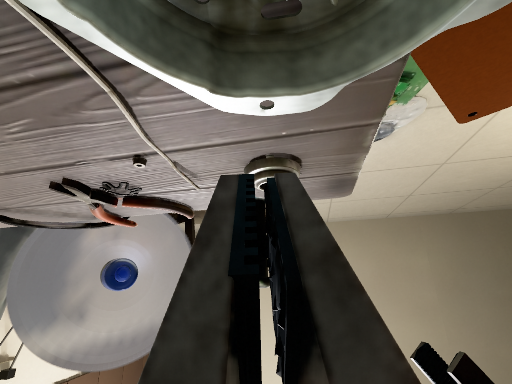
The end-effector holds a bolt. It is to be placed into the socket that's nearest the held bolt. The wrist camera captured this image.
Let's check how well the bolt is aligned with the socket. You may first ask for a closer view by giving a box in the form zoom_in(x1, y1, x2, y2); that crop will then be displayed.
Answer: zoom_in(130, 40, 400, 310)
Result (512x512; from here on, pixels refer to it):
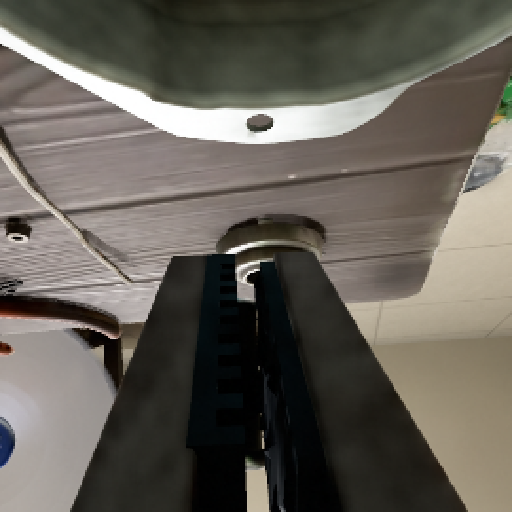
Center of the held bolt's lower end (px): [242, 299]
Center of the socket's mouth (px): [259, 123]
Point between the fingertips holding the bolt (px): [244, 329]
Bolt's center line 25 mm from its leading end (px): [248, 462]
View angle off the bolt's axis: 75°
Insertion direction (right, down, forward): [-0.03, -0.94, 0.33]
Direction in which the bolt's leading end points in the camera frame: [-0.03, -0.96, 0.28]
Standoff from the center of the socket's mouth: 27 mm
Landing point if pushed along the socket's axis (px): [237, 158]
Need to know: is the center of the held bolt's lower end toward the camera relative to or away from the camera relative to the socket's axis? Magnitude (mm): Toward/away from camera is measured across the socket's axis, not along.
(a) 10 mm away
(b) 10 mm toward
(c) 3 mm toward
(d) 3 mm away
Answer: a
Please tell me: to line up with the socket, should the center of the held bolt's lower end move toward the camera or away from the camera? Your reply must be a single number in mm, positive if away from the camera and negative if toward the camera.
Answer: -10
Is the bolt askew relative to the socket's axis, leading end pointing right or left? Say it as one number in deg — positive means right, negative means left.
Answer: 0
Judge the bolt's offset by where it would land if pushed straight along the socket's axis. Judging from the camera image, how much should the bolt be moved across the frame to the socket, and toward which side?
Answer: 4 mm toward the right
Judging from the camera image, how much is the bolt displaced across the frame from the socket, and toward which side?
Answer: 4 mm toward the left
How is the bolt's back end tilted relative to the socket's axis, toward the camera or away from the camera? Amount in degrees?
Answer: Away, 3°
